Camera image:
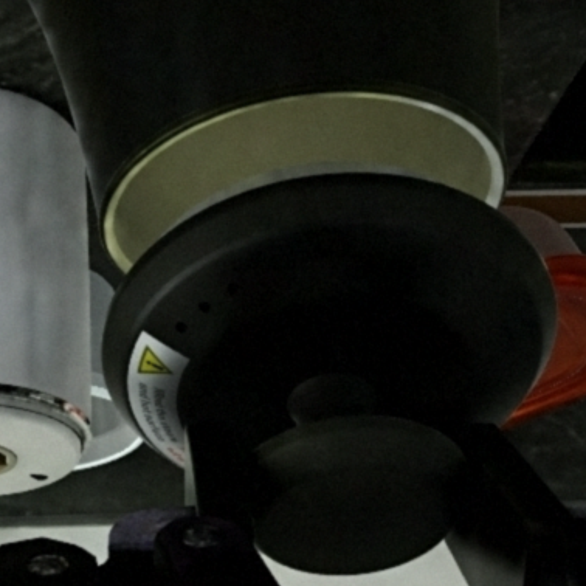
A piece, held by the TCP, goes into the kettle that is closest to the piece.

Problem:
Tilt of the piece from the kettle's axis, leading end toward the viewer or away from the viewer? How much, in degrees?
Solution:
away, 16°

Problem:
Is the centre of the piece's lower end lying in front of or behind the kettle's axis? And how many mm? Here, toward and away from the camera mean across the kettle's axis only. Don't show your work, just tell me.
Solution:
in front, 5.6 mm

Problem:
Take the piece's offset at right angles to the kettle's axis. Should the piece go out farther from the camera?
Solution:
Yes
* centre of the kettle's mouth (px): (299, 222)
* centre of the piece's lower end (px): (315, 308)
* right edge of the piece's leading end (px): (506, 277)
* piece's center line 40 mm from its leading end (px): (345, 485)
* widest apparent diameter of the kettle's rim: 384 px
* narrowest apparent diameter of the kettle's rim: 205 px
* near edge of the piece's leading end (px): (292, 163)
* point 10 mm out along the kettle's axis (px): (305, 264)
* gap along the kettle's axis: 22.8 mm
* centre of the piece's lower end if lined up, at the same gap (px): (314, 321)
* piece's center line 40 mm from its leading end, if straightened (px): (346, 515)
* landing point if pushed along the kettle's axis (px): (299, 206)
